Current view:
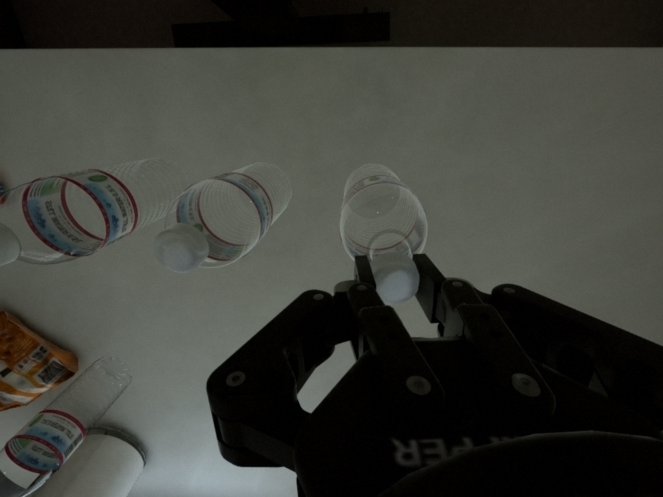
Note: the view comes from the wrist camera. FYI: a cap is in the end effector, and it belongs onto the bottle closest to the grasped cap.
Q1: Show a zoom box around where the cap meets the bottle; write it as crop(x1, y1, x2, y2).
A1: crop(340, 230, 440, 330)
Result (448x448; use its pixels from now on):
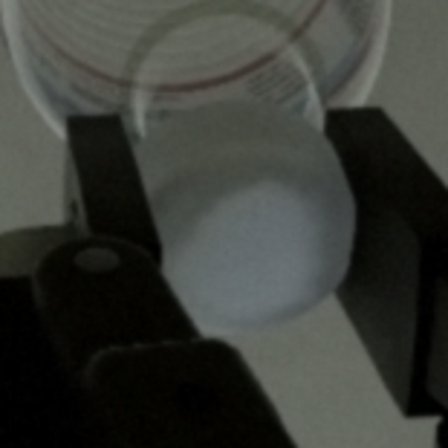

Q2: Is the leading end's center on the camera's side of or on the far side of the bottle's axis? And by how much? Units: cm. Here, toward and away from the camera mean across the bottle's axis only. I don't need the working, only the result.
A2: 0.67 cm to the far side

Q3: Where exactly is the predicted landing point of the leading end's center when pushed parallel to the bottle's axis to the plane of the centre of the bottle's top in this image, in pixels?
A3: [223, 182]

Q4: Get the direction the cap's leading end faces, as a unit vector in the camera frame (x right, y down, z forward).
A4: [-0.01, -0.50, 0.86]

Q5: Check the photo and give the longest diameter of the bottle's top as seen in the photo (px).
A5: 183

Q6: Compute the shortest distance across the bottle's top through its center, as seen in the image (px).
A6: 161

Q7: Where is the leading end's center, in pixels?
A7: [226, 194]

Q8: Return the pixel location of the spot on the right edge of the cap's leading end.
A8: [339, 163]

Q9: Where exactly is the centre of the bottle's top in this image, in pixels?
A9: [232, 130]

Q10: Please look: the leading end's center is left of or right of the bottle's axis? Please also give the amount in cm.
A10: 0.30 cm left

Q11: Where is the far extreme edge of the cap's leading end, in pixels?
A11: [251, 279]

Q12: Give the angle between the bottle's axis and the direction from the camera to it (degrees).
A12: 25.7

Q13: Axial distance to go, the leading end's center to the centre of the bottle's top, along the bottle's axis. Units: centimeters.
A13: 0.33 cm

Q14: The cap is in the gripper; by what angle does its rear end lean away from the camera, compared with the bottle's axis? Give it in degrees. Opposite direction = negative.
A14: 8.5

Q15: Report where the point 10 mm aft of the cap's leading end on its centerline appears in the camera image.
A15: [241, 243]

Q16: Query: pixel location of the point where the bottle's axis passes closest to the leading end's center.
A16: [236, 141]

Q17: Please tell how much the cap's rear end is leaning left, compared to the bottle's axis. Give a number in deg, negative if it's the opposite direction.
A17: -0.7
